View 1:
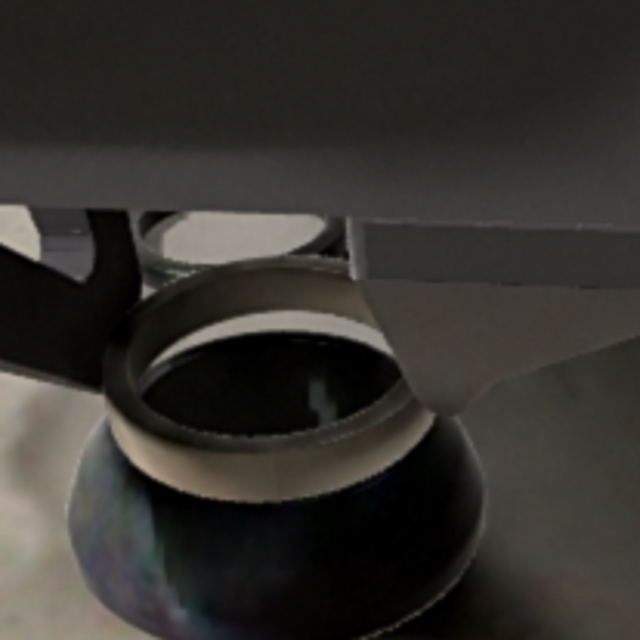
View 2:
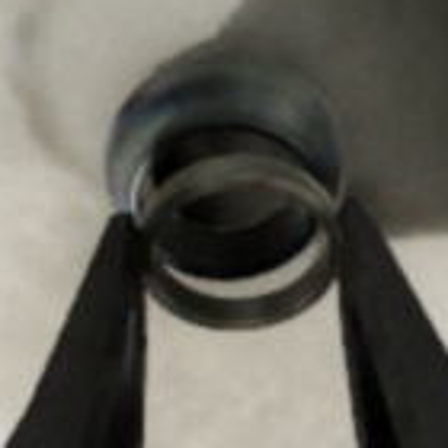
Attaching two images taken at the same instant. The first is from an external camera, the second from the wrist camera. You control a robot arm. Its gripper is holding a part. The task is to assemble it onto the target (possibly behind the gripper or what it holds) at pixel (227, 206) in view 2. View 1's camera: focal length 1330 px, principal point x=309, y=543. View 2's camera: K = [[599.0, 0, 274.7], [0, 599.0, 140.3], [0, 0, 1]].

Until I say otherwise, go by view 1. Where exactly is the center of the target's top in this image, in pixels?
x=267, y=409
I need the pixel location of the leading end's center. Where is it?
x=275, y=392
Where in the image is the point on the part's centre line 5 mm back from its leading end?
x=270, y=352
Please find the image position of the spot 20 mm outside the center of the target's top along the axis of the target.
x=251, y=241
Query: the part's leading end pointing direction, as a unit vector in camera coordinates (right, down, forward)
[0.08, 0.73, 0.68]
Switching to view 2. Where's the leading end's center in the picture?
x=240, y=237
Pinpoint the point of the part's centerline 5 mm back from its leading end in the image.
x=241, y=256
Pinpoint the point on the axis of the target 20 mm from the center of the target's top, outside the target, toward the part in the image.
x=229, y=279
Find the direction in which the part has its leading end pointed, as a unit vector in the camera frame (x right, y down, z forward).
[-0.09, -0.52, 0.85]
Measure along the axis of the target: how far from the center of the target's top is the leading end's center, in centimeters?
0.47 cm
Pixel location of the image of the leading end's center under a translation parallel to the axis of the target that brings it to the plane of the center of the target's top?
x=239, y=221
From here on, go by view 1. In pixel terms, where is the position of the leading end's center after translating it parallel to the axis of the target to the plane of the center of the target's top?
x=278, y=429
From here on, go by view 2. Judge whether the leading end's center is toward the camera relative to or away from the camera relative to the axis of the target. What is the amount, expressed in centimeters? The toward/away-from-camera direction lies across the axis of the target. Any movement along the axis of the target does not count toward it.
0.36 cm away
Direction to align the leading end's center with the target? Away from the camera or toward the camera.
Toward
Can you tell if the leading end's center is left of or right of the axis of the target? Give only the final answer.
Right
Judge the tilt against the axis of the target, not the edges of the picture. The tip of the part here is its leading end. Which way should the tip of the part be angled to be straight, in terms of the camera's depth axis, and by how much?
Away from the camera, 4°
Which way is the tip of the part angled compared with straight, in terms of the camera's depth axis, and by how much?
Toward the camera, 4°
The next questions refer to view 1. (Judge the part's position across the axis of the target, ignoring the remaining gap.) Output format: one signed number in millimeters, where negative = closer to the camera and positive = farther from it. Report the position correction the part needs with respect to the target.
4.0
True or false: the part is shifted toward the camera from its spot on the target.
True
